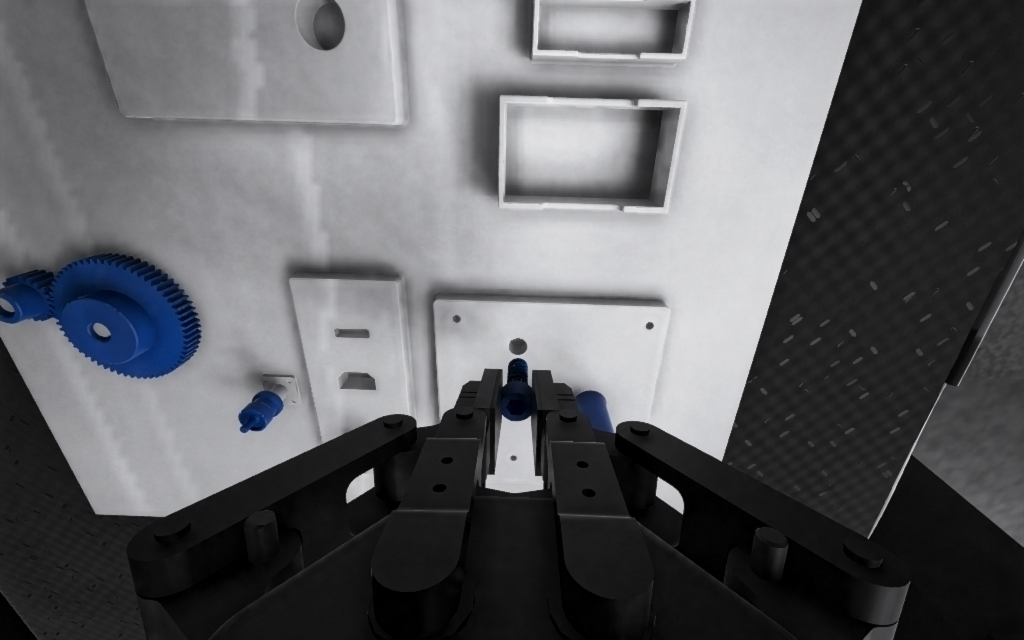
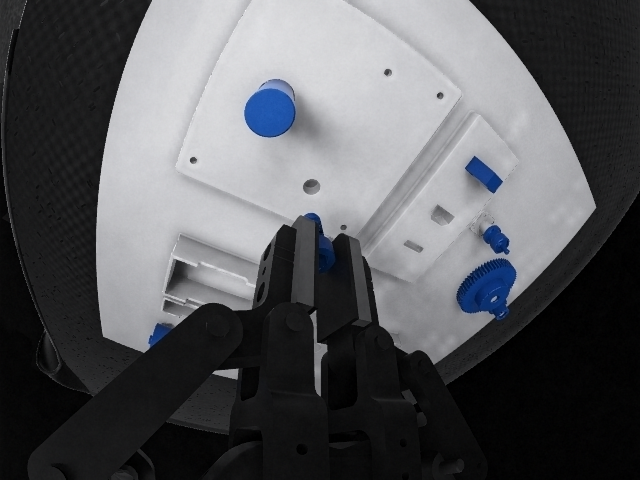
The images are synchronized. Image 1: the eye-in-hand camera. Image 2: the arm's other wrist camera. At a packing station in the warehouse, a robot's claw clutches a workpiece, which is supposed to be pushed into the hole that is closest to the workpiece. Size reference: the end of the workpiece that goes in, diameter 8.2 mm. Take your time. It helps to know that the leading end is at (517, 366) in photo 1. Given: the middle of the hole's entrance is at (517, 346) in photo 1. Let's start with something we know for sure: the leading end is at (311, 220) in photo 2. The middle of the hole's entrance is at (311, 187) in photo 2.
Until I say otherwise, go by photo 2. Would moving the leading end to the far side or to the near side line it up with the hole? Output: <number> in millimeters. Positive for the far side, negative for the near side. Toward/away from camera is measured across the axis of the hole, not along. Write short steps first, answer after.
Photo 2: leading end at (311, 220), hole at (311, 187)
Photo 1: leading end at (517, 366), hole at (517, 346)
Let g be the gap along the axis, d the offset away from photo 2's camera, and s the offset to the right in photo 2
s ≈ -2.8 mm
In photo 2 it looks 14.4 mm out along the axis: 0.44 g + 0.9 d + 0.02 s = 14.4
In photo 1 it looks 8.2 mm out along the axis: 0.47 g - 0.7 d + 0.53 s = 8.2
Solving: g = 25.8 mm, d = 3.5 mm
Answer: -3.5
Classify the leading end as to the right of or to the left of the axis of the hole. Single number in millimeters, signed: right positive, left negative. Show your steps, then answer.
Leading end at (311, 220), hole at (311, 187)
Gap along the axis ≈ 25.7 mm
Pushed straight in, it lands at (307, 193)
Its miss has a component of 5.4 px left
Scale that way ≈ 1.92 px/mm
Offset = 5.4 / 1.92 = 2.8 mm
Answer: -2.8
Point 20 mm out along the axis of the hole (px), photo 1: (517, 368)
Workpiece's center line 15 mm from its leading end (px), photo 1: (517, 386)
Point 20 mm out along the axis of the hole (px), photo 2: (315, 206)
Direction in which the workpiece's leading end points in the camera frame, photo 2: [-0.12, -0.59, 0.80]
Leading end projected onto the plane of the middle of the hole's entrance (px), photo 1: (518, 338)
